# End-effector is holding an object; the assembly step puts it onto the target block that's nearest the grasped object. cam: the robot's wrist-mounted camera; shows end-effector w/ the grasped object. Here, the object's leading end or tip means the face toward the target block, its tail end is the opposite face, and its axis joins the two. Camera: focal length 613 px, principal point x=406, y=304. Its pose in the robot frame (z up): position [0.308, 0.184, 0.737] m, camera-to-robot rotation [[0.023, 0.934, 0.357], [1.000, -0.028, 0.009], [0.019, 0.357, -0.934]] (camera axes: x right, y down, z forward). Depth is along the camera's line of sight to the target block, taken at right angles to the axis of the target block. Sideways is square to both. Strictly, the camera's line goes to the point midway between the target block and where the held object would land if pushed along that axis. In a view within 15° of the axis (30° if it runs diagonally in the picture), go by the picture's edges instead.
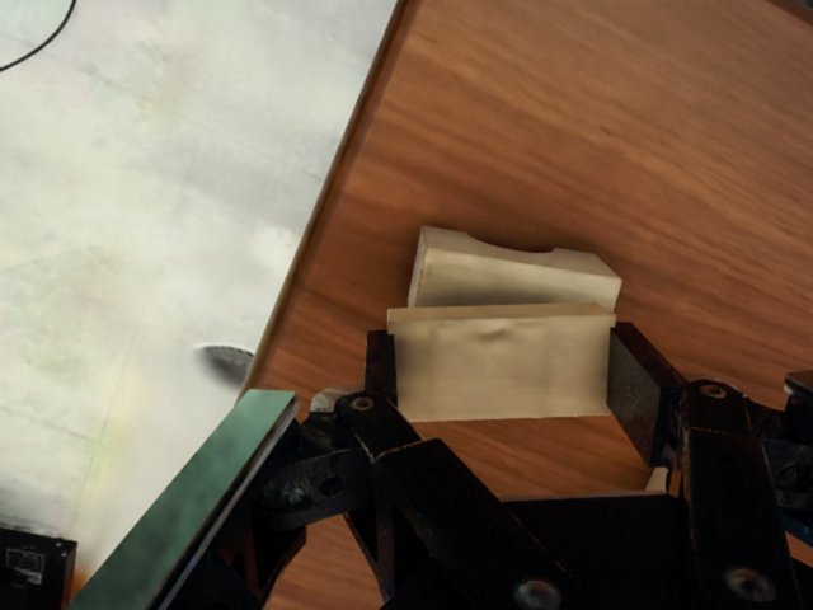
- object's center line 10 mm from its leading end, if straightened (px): x=498, y=368
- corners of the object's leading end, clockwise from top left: x=387, y=308, x=597, y=301, x=593, y=395, x=390, y=402
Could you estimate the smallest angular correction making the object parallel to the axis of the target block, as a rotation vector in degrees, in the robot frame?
[1, 9, 0]
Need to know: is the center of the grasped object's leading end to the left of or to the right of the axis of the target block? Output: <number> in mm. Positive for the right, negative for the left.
-11.5
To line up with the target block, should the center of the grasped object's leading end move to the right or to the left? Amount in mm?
right, 11.5 mm
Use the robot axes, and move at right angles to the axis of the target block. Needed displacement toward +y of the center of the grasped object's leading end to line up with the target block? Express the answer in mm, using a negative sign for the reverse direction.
+8.9
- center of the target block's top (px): x=515, y=306
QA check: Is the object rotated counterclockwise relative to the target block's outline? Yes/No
Yes
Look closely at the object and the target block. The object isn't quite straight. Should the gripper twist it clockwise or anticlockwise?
clockwise
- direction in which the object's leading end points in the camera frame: [-0.03, -0.21, 0.98]
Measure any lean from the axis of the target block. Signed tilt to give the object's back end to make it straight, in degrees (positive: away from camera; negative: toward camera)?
+8°
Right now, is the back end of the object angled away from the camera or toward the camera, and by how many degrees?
Toward the camera, 8 degrees
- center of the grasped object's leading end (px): x=492, y=352
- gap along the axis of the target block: 14.5 mm
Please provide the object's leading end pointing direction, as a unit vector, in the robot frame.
[0.16, -0.01, -0.99]
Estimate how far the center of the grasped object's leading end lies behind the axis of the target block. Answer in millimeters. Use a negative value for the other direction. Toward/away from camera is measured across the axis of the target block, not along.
+4.3
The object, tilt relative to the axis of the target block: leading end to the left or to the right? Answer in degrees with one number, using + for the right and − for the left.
-4
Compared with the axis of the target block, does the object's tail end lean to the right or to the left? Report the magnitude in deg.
right, 4 deg
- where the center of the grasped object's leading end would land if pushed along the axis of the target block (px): x=485, y=332
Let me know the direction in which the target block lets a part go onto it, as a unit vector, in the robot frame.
[0.00, 0.00, -1.00]
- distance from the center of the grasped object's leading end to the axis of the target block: 12.2 mm
